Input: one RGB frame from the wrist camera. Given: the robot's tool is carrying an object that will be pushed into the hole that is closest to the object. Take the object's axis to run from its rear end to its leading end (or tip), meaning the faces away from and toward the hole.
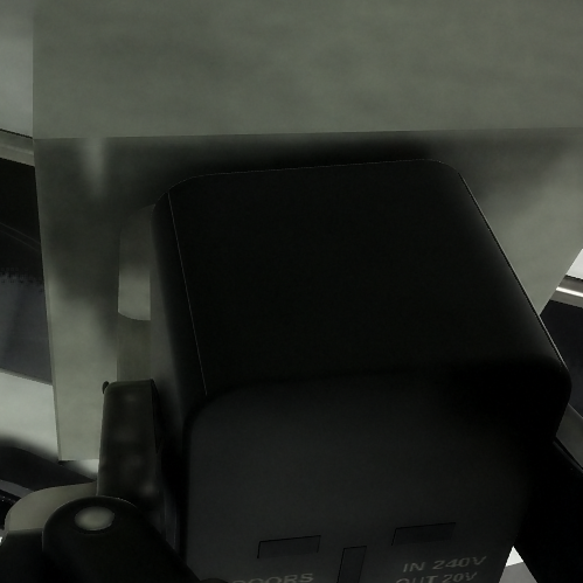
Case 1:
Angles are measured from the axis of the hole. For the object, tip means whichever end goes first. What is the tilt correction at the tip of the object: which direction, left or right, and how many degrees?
Right, 5°
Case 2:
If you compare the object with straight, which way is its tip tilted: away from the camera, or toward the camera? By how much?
Away from the camera, 14 degrees
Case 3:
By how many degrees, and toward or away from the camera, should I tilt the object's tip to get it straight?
14 degrees, toward the camera.
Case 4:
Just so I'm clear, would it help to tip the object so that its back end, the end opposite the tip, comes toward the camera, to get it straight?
No
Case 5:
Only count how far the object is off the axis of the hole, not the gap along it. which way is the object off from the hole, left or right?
right
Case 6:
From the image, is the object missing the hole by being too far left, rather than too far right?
No
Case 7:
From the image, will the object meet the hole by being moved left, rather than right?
Yes
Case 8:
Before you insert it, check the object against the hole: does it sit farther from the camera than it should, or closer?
Closer
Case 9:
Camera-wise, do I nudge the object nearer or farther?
farther
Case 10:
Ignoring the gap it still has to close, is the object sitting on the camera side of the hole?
Yes
